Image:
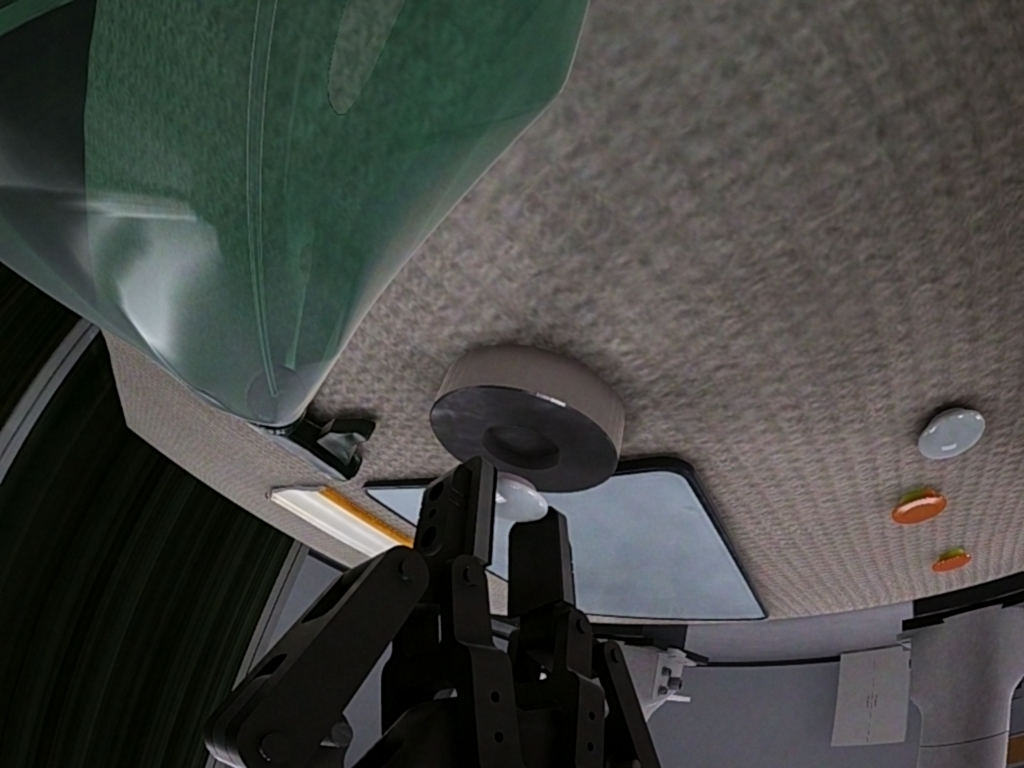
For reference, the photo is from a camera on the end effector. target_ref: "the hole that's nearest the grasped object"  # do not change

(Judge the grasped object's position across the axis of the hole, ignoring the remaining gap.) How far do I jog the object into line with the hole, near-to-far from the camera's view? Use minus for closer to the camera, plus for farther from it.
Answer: +3.2 mm

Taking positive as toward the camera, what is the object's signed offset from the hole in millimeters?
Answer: +3.2 mm

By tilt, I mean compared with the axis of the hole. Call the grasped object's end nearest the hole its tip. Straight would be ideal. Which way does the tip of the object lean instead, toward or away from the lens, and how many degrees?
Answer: Away from the lens, 2°

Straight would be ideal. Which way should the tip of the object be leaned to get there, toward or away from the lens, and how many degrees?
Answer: Toward the lens, 2°

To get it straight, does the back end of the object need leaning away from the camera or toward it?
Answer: Away from the camera
